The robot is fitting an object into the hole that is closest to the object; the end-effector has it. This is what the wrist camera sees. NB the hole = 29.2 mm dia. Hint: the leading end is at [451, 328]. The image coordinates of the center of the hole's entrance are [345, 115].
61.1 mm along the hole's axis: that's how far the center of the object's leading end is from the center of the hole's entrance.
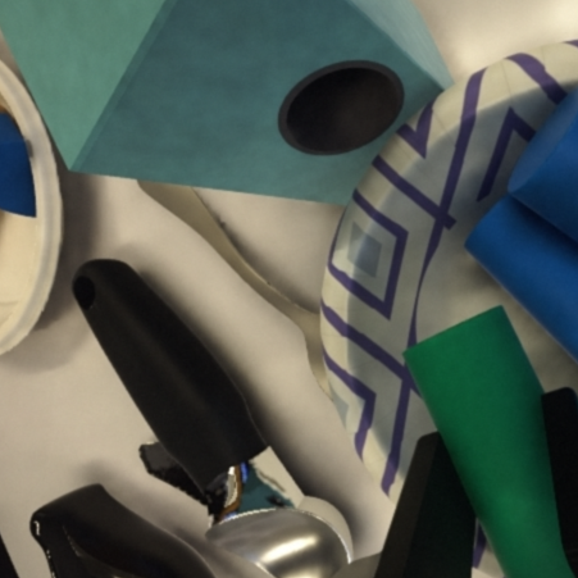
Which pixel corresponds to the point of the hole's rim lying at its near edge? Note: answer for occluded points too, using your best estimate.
[325, 74]
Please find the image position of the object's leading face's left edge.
[401, 352]
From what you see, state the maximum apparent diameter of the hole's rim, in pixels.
116 px
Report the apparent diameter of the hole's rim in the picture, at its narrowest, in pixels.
77 px
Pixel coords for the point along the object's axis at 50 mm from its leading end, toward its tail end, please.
[539, 511]
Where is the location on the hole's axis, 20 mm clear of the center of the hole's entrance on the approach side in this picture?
[379, 185]
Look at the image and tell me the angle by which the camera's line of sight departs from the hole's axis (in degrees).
56.5°
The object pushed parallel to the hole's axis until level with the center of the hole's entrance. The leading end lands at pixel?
[347, 114]
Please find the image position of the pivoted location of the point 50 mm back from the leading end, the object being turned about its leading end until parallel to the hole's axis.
[537, 503]
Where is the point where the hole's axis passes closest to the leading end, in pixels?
[450, 329]
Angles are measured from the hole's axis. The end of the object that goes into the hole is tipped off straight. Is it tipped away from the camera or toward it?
away
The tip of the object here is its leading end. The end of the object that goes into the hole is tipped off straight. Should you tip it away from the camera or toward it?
toward
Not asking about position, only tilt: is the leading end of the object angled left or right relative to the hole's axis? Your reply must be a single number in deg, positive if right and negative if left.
0.7
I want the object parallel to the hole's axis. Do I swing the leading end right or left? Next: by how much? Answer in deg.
Left, 0.7°
